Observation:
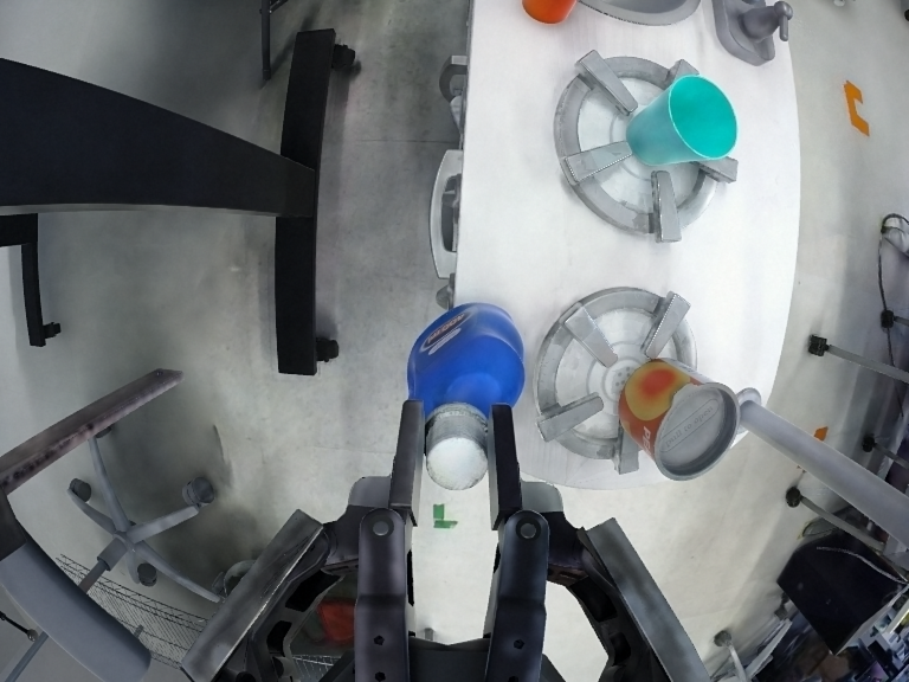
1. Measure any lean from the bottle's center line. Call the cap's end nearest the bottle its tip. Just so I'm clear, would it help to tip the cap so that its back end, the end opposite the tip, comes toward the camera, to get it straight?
No
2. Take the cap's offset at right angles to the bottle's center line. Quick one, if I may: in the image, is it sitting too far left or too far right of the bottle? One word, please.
left
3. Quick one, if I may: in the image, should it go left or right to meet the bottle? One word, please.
right
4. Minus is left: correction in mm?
5 mm
